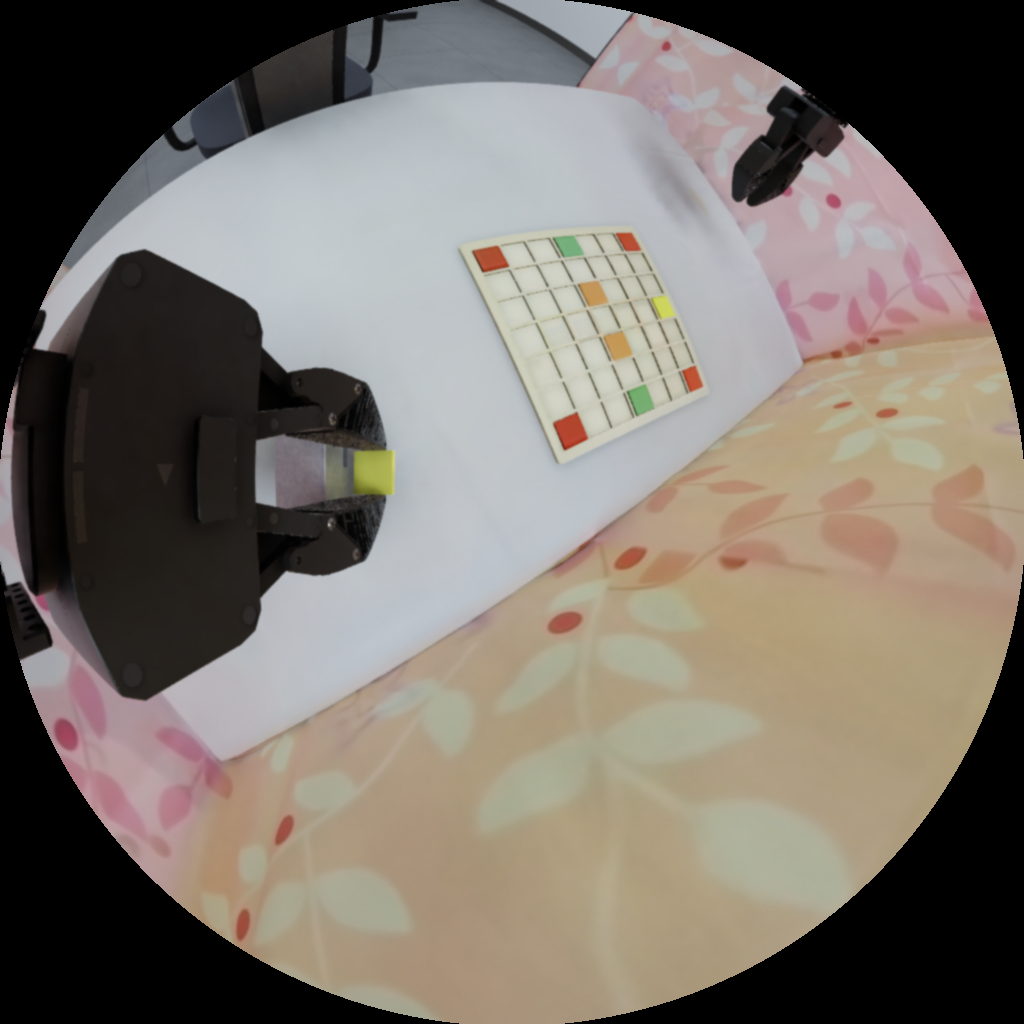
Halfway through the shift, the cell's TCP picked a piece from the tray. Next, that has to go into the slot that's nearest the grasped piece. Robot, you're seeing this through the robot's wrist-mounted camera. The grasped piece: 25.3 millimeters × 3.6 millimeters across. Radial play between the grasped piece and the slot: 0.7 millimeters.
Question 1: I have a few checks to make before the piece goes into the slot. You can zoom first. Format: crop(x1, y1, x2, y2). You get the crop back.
crop(280, 390, 460, 570)
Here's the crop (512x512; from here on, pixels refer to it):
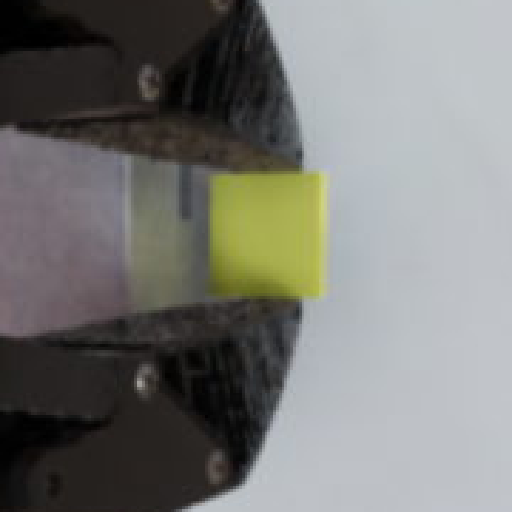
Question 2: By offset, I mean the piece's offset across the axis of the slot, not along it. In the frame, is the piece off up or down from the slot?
down
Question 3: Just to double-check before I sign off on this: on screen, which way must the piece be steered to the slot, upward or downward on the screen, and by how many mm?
Upward, 16.9 mm
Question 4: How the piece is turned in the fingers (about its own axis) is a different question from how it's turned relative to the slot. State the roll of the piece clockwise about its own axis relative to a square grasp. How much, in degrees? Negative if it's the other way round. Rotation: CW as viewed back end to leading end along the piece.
1
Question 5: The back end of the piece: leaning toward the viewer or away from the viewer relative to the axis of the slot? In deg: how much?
toward, 1°
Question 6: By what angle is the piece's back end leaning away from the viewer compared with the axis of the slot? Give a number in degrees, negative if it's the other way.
-1
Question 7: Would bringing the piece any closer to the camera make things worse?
No
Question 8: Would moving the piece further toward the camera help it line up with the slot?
Yes
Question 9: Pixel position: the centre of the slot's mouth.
(186, 155)
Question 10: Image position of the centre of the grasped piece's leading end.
(214, 235)
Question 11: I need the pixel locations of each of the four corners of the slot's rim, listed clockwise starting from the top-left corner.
(182, 89), (193, 92), (191, 220), (179, 219)
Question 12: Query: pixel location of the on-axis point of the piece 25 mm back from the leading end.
(321, 234)
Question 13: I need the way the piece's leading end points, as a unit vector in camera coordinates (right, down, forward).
[-1.00, -0.03, 0.08]
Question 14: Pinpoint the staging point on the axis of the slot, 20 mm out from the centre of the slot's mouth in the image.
(271, 150)
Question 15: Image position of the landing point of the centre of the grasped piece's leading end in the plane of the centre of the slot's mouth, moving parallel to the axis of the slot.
(198, 235)
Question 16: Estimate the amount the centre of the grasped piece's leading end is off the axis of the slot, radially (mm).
17.4 mm
